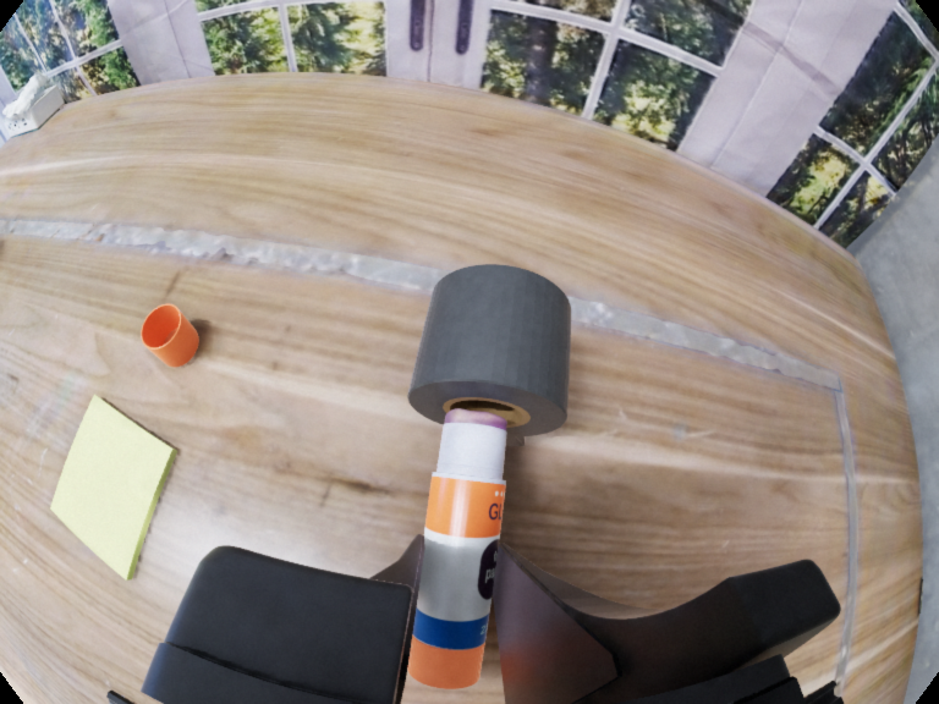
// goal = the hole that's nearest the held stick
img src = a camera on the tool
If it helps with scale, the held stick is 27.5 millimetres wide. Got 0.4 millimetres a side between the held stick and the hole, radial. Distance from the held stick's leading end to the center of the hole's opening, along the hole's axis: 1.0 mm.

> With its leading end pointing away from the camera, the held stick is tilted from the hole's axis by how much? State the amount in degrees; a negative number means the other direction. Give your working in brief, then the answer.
If it were straight, the held stick would be seen about 72° from end-on
It's seen about 79° from end-on
Its back end leans 79 - 72 = 7° away from the camera, so its leading end points towards the camera
So: -7
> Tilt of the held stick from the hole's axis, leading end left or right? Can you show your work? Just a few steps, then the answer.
Leading end at (476, 414)
50 mm back along its center line: (460, 544)
If it were straight, that would be at (455, 545)
The difference has a component of 4.3 px right
At about 2.8 px/mm, that's 4.3 / 2.8 = 1.5 mm
Its back end leans asin(1.5 / 50) = 2° that way, so its leading end points left
So: left
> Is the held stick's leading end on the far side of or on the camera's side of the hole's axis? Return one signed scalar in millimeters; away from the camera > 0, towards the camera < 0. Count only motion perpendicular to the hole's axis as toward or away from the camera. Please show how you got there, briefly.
Leading end at (476, 414), hole at (486, 413)
Gap along the axis ≈ 1.0 mm
Pushed straight in, it lands at (476, 411)
Its miss has a component of 0.7 px towards the camera
Scale that way ≈ 0.83 px/mm
Offset = 0.7 / 0.83 = 0.8 mm
So: -0.8
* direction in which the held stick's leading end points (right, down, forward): [0.12, -0.93, 0.34]
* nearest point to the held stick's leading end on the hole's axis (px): (486, 416)
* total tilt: 8 degrees
